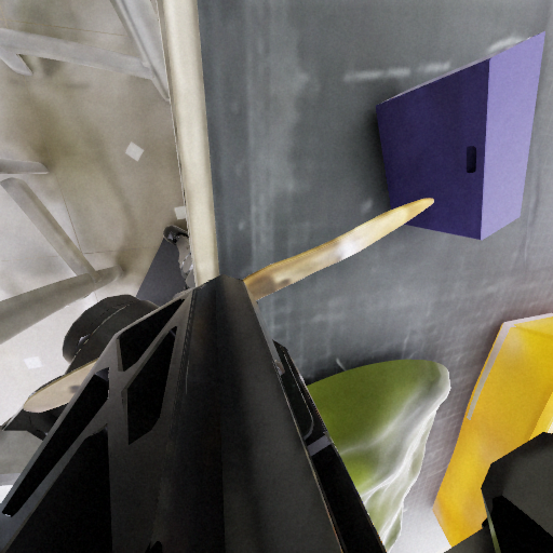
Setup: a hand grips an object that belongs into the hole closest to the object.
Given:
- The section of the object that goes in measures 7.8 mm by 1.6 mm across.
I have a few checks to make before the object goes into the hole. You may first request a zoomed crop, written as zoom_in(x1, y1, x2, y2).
zoom_in(333, 80, 553, 300)
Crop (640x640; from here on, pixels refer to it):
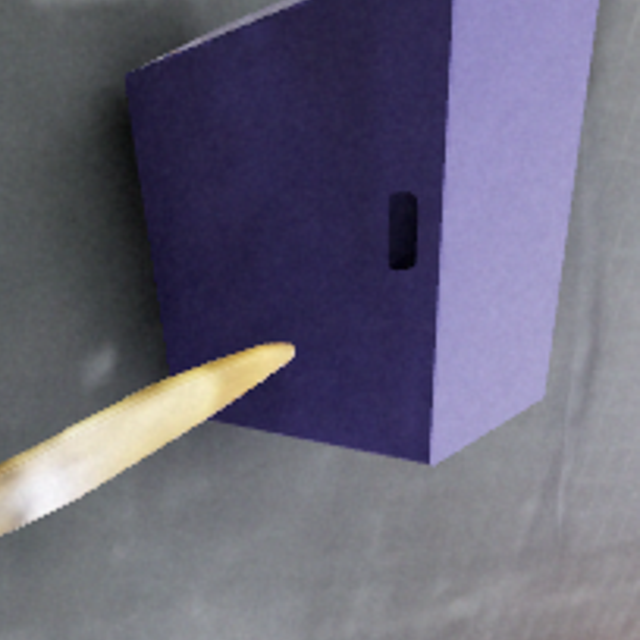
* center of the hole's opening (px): (402, 232)
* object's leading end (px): (296, 347)
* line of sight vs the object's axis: 56°
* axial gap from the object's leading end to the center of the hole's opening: 28 mm
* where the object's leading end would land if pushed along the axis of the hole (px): (475, 245)
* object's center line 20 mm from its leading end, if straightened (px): (158, 426)
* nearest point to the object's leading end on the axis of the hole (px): (234, 325)
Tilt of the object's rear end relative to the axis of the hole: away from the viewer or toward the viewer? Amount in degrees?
10° away
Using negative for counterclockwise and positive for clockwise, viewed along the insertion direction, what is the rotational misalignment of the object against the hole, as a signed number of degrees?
+23°
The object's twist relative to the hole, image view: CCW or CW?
CW
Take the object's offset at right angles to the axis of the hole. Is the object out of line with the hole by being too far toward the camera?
Yes
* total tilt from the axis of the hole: 10°
